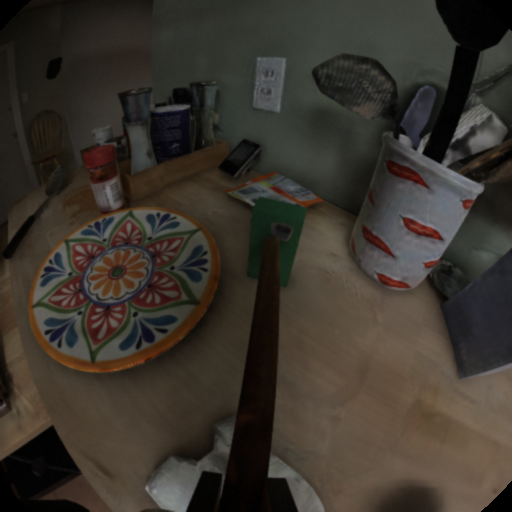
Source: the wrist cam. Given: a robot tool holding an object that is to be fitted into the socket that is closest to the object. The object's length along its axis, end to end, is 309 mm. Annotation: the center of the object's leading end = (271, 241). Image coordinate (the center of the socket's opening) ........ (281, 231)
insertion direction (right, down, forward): [0.29, -0.64, 0.71]
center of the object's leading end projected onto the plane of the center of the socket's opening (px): (273, 235)
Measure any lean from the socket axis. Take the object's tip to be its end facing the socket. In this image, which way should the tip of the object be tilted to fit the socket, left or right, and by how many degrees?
Right, 8 degrees
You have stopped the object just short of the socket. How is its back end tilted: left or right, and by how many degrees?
Right, 8°
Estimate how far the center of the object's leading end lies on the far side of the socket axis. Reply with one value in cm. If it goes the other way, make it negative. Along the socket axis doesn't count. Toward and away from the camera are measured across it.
0.81
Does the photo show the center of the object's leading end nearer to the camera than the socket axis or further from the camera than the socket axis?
further
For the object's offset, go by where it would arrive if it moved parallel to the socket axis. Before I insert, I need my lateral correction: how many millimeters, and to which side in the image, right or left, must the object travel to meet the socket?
5.8 mm, right
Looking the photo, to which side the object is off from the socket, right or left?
Left
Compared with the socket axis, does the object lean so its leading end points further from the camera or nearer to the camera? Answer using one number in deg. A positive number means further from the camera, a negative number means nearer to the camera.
13
